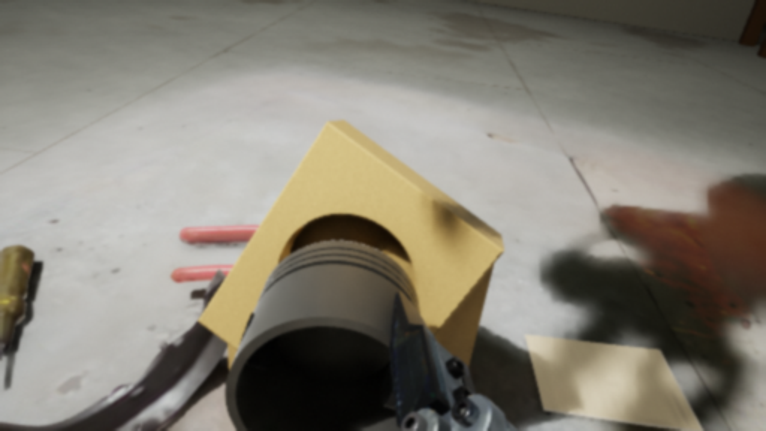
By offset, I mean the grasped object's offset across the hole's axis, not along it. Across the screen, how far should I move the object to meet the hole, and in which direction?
4.6 mm to the left
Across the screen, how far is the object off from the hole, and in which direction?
4.6 mm to the right
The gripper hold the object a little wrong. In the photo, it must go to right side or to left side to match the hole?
Left side
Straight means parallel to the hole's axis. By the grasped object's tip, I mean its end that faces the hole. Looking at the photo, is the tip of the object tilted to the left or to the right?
To the left.
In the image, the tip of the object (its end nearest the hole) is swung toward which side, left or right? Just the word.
left
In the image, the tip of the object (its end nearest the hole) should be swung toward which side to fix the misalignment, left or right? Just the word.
right
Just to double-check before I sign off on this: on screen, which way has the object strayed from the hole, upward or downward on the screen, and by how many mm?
Downward, 1.8 mm
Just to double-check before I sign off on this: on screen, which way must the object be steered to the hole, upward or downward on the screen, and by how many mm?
Upward, 1.8 mm
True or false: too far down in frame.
True
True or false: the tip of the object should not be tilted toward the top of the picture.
True
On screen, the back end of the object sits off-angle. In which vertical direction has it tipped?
Down
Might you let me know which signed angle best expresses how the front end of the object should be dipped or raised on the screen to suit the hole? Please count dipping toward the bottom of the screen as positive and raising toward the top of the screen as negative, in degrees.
+11°
